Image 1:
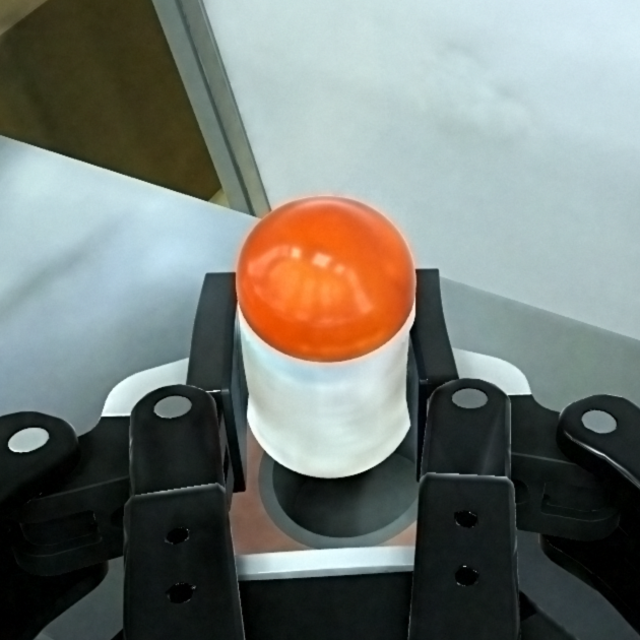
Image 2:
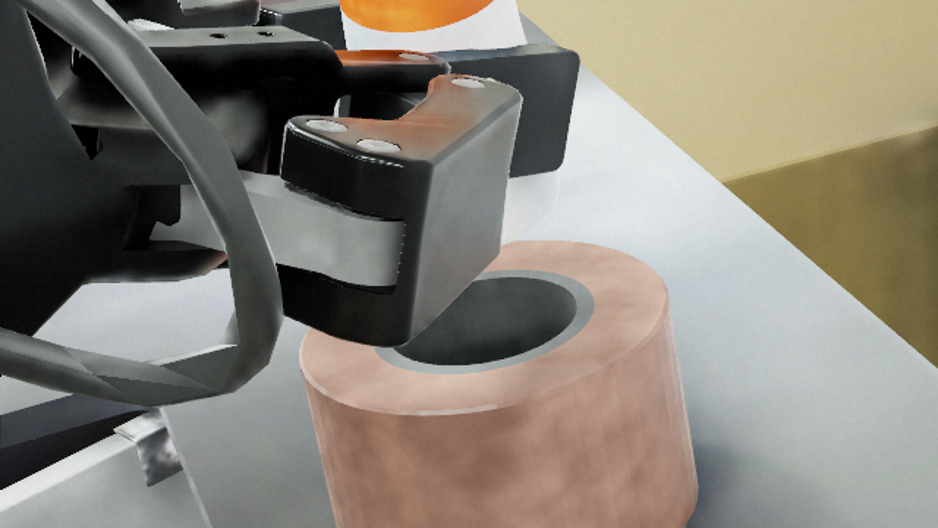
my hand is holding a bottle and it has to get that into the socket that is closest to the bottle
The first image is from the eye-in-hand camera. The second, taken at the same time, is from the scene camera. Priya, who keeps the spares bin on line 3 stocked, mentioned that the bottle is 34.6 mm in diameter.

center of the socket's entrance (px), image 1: (349, 466)
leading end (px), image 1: (331, 402)
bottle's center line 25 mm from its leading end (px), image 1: (329, 345)
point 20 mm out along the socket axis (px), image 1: (334, 418)
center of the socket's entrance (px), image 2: (482, 320)
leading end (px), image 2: (467, 201)
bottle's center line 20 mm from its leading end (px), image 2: (449, 111)
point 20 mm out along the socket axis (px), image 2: (464, 221)
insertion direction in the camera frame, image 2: [0.17, 0.90, 0.41]
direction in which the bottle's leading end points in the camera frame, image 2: [0.16, 0.78, 0.60]
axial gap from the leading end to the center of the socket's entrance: 23.2 mm
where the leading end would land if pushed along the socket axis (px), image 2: (488, 315)
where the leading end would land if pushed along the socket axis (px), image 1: (349, 459)

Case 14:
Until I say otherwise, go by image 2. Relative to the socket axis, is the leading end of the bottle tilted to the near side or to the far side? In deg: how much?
far side, 13 degrees

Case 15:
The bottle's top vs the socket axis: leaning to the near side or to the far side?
near side

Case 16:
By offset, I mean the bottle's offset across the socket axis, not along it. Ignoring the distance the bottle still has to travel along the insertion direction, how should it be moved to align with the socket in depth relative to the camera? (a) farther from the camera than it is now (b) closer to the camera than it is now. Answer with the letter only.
b

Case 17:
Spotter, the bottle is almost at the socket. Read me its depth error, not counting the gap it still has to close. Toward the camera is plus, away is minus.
-1.4 mm
